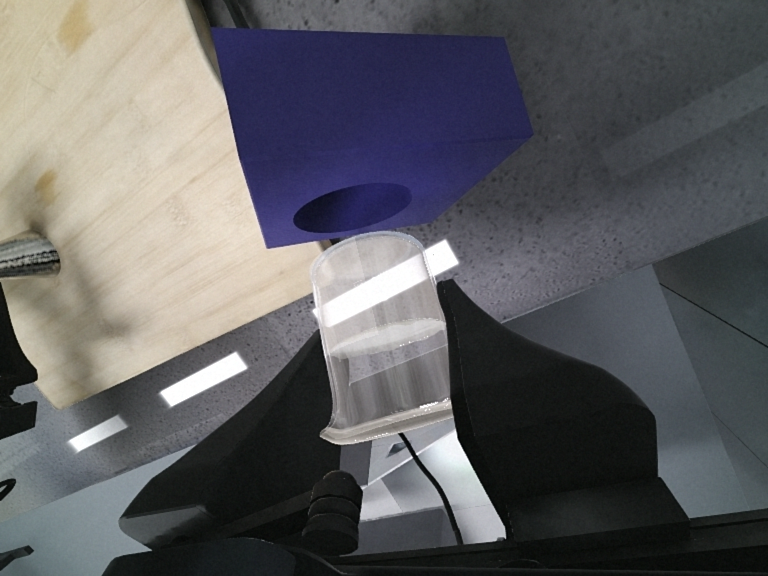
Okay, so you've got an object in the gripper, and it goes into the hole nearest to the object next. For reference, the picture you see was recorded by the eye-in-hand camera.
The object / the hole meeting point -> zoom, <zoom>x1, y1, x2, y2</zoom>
<zoom>100, 60, 520, 480</zoom>
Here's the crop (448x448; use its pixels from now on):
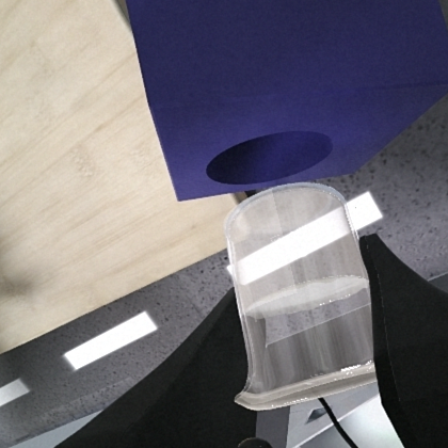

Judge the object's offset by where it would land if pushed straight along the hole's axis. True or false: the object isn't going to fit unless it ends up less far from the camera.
True

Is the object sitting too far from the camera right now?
Yes

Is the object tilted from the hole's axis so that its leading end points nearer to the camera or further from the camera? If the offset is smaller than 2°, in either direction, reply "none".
Further

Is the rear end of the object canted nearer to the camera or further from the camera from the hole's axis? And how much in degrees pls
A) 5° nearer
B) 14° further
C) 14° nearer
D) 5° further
C

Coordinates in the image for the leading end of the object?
(284, 209)

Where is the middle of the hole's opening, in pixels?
(271, 161)

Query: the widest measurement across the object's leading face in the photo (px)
113 px

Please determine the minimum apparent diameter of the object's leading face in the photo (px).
49 px

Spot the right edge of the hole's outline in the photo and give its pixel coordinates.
(333, 147)

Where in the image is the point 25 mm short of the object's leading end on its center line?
(300, 275)

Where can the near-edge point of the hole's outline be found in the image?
(264, 135)

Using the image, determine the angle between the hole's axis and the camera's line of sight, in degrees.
71°

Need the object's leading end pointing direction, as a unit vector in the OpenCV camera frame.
[-0.24, -0.91, 0.33]

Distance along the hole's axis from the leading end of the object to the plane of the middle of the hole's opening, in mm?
17 mm

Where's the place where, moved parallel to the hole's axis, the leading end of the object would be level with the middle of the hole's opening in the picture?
(272, 164)

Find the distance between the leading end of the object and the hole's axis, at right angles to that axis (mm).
4 mm
